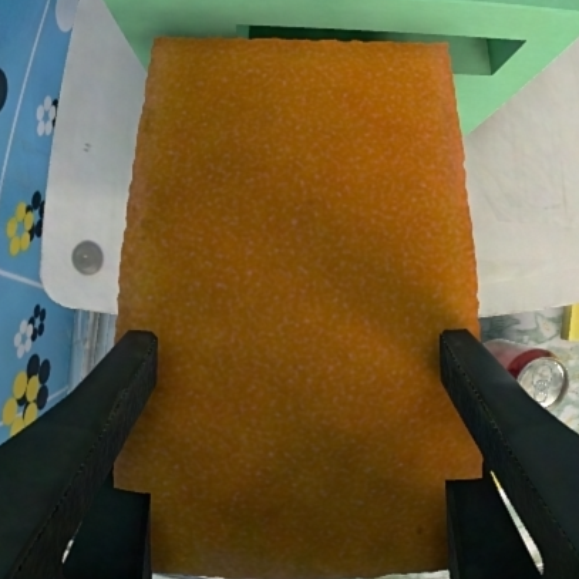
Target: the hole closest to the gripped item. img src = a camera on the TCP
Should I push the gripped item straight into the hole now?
No. Swing the gripped item's tail end 5° away from the viewer, pivoting on its leading end. Move the gripped item 19.3 mm to the right and 1.4 mm away from the viewer. Then guide it straight in.

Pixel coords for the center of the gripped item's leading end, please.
(300, 60)

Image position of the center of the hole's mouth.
(380, 53)

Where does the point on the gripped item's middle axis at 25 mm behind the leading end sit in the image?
(298, 160)

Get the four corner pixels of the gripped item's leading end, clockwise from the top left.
(153, 35), (448, 40), (426, 82), (173, 78)

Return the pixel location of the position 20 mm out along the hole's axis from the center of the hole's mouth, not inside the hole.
(382, 132)

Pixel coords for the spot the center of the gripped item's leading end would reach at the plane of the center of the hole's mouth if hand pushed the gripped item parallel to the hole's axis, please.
(300, 50)
